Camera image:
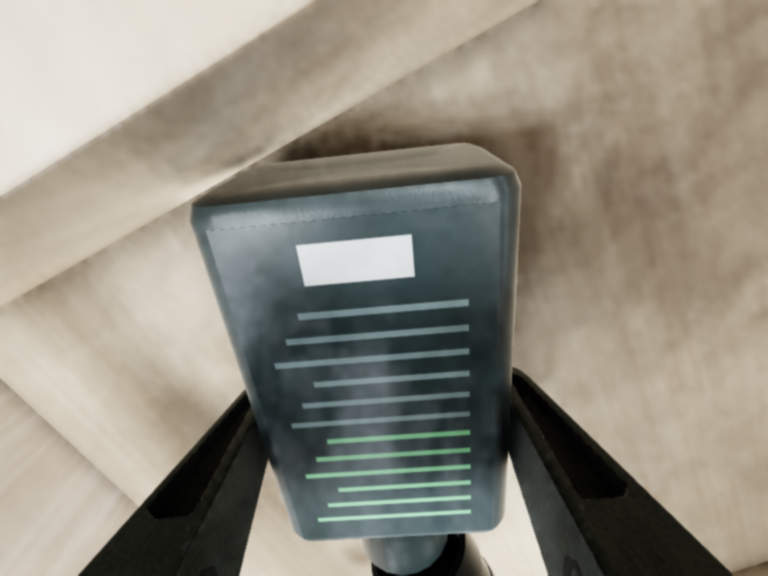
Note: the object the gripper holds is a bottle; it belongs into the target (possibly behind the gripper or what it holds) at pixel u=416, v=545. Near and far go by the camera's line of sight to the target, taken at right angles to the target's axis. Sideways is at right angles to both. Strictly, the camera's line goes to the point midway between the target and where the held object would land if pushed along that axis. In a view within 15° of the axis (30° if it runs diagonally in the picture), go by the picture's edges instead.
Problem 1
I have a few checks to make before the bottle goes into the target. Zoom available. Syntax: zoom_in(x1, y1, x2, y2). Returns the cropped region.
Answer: zoom_in(100, 176, 500, 576)
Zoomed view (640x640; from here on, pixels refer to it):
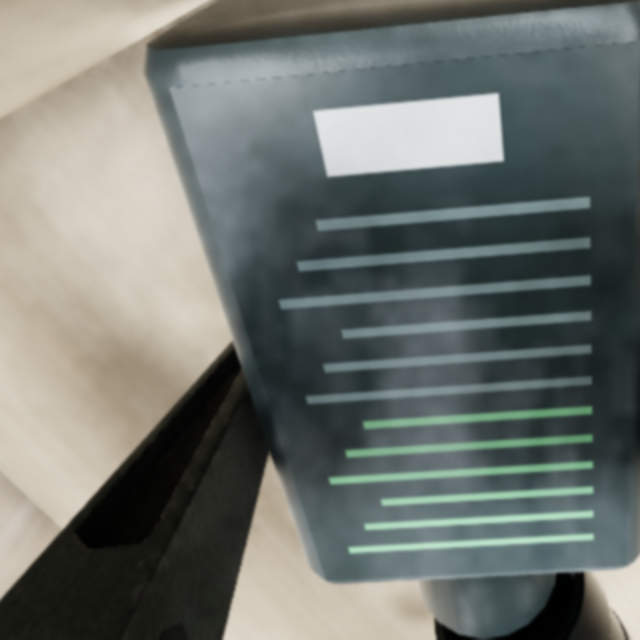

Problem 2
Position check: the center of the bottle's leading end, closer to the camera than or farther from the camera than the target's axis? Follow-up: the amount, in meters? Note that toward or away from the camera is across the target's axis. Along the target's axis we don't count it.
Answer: Farther, 0.0018 m

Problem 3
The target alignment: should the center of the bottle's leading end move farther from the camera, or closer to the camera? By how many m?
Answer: Closer, 0.0018 m

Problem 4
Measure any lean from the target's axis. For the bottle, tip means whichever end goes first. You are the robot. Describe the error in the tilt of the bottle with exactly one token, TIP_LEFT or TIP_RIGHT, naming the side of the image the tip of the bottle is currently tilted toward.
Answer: TIP_LEFT

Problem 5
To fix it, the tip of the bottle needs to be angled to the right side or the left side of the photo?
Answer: It needs to be angled to the right side.

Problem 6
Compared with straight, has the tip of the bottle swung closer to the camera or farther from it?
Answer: farther
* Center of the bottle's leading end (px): [485, 561]
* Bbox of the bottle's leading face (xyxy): [415, 497, 556, 639]
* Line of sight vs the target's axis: 40 deg
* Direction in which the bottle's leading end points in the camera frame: [0.10, 0.89, 0.45]
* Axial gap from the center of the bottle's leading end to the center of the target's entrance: 0.0086 m
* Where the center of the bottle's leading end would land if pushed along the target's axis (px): [502, 584]
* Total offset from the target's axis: 0.0018 m
